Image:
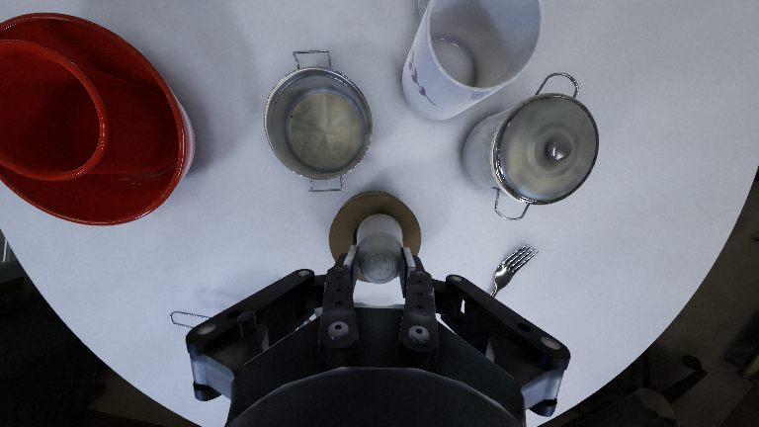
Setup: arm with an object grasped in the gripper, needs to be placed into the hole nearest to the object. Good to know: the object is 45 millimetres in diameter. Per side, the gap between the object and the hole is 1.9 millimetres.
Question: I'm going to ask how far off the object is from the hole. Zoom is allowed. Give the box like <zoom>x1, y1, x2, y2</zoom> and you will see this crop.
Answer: <zoom>300, 180, 420, 300</zoom>
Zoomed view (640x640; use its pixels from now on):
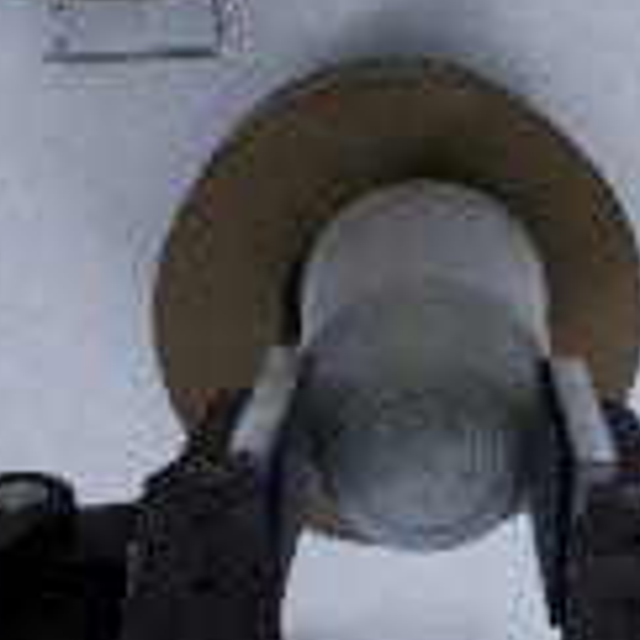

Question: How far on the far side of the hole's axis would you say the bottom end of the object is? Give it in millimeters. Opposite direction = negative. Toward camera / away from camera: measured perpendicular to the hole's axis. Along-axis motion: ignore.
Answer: -7.7

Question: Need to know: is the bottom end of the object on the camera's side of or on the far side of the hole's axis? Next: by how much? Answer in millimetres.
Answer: 7.7 mm to the camera's side

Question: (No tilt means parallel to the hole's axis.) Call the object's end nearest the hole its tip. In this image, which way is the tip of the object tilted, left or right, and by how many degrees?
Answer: Right, 3.3 degrees

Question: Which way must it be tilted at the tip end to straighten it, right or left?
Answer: left

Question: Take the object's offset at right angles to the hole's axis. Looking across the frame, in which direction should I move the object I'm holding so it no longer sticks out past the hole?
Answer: To the left.

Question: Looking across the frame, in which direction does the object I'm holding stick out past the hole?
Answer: To the right.

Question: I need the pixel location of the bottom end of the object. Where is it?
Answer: (423, 296)

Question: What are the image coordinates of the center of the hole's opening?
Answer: (402, 322)

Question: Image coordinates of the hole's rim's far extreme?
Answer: (422, 436)

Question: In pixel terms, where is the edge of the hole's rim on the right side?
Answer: (525, 302)

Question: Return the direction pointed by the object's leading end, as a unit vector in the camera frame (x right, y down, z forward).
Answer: [0.00, -0.22, 0.98]

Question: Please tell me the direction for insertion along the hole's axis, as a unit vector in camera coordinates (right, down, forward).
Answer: [-0.06, -0.20, 0.98]

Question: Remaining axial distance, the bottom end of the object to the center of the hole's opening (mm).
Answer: Hard to tell from this far: roughly 0 to 15 mm. A closer look would settle it.

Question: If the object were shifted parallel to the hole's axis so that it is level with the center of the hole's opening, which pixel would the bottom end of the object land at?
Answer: (420, 281)
